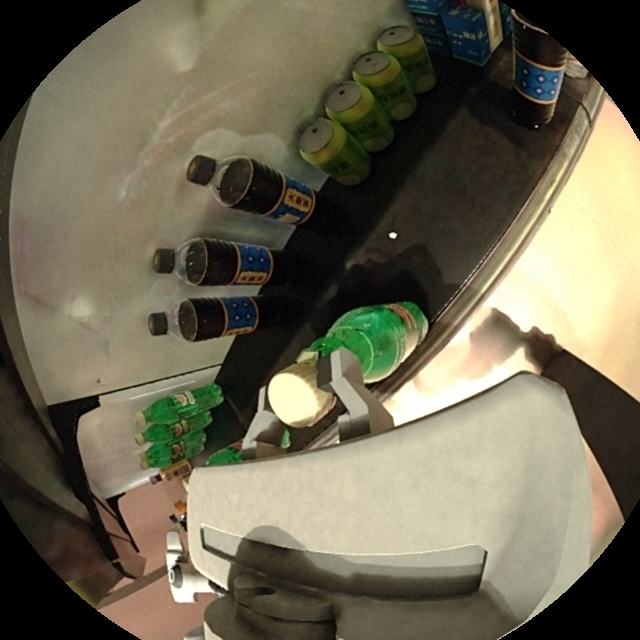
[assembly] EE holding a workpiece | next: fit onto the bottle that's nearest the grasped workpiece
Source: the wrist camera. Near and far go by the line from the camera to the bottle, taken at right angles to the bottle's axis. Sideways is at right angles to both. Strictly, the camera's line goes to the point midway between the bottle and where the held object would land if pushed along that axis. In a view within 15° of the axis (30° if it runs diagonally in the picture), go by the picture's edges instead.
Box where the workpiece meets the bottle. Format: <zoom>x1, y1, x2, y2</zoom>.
<zoom>250, 320, 370, 440</zoom>
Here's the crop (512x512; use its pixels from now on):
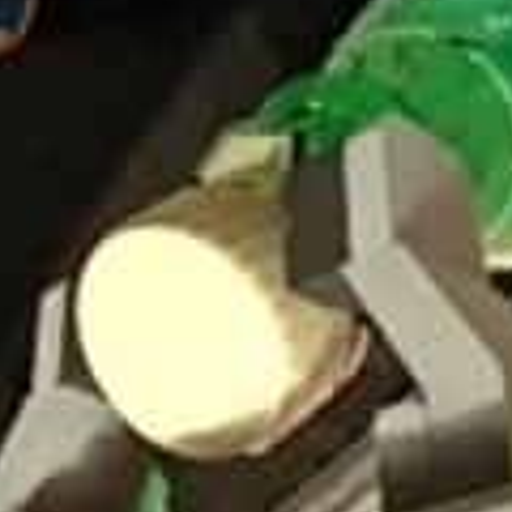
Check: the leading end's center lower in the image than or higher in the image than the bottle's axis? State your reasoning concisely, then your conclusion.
Leading end at (260, 290), bottle at (268, 214)
Gap along the axis ≈ 8.7 mm
Pushed straight on, it lands at (298, 270)
Its miss has a component of 63.1 px down in the image
Scale that way ≈ 7.59 px/mm
Offset = 63.1 / 7.59 = 8.3 mm
Answer: Lower
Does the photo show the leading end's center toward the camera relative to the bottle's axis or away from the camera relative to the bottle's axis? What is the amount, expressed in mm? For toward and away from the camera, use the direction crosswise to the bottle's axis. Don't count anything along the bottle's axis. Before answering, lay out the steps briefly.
Leading end at (260, 290), bottle at (268, 214)
Gap along the axis ≈ 8.7 mm
Pushed straight on, it lands at (298, 270)
Its miss has a component of 1.5 px toward the camera
Scale that way ≈ 5.98 px/mm
Offset = 1.5 / 5.98 = 0.3 mm
Answer: Toward, 0.3 mm
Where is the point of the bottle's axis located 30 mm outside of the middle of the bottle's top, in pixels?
(114, 283)
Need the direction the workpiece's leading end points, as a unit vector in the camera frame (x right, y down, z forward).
[0.50, -0.13, 0.86]
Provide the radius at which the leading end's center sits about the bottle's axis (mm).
8.3 mm
